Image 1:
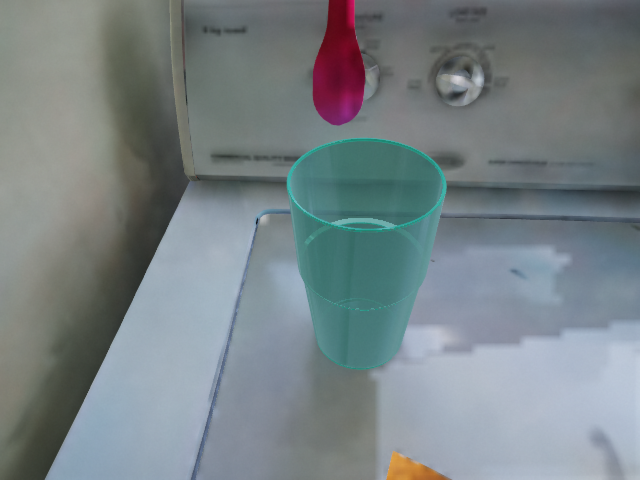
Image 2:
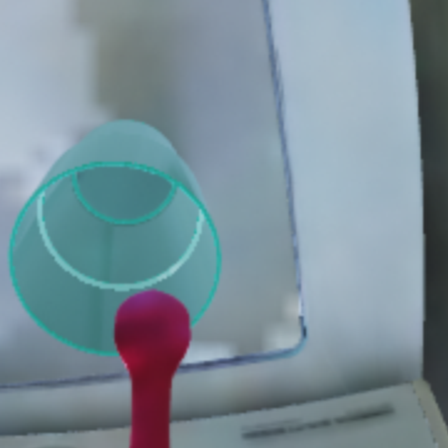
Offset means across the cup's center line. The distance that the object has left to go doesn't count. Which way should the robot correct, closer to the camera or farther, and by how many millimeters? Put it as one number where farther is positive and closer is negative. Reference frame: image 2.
+4.6 mm
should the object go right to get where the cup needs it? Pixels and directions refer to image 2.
no
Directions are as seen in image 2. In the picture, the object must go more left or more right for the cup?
More left
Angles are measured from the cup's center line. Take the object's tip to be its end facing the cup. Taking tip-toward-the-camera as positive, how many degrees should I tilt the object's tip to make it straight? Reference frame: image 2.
-7 degrees
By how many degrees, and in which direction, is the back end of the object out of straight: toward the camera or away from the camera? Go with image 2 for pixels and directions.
7°, away from the camera
